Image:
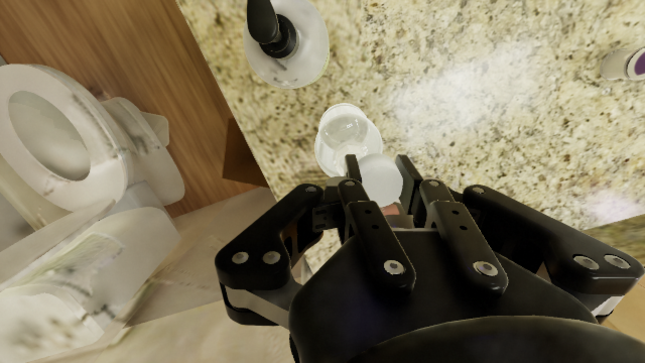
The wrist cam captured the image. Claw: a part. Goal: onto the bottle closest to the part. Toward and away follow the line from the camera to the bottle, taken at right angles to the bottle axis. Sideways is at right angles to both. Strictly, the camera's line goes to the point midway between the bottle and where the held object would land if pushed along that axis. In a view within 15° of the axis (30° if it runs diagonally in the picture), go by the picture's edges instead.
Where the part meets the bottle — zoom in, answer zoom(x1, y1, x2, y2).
zoom(320, 130, 430, 240)
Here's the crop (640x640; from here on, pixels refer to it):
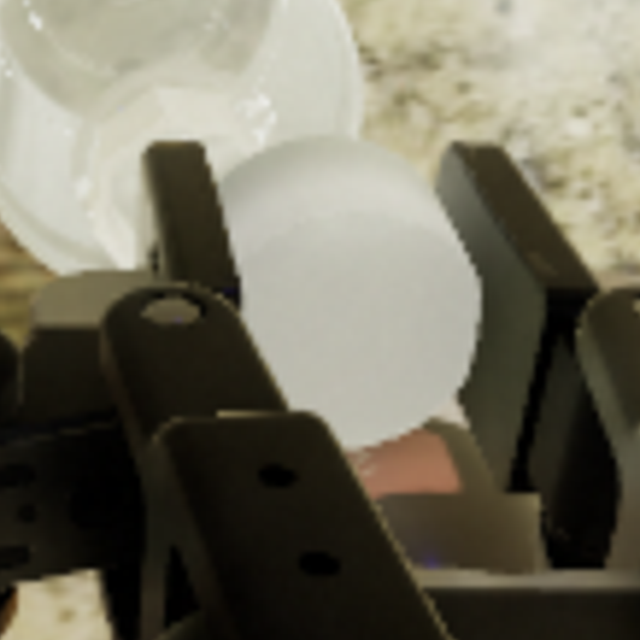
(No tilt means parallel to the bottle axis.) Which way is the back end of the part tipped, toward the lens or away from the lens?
Away from the lens
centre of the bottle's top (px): (186,208)
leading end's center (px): (314,255)
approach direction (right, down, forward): [0.03, -0.37, 0.93]
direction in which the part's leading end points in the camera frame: [0.00, -0.48, 0.88]
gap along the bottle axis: 18.9 mm
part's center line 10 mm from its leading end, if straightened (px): (328,288)
